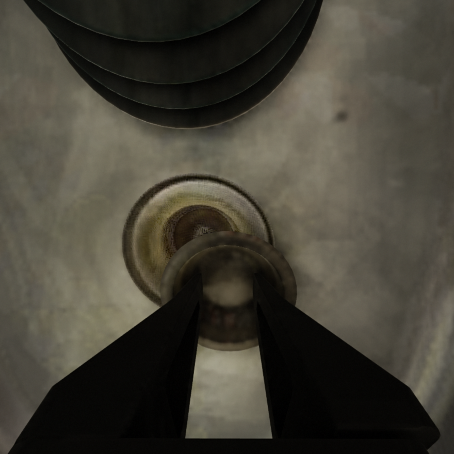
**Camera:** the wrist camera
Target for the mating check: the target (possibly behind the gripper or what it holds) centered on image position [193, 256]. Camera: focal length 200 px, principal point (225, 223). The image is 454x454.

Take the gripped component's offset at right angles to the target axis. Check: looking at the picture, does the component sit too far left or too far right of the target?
Too far right

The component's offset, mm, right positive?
23.3 mm

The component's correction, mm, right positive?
-23.3 mm

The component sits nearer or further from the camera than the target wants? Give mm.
Further, 8.2 mm.

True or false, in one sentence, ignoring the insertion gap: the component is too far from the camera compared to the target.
True, it is too far from the camera.
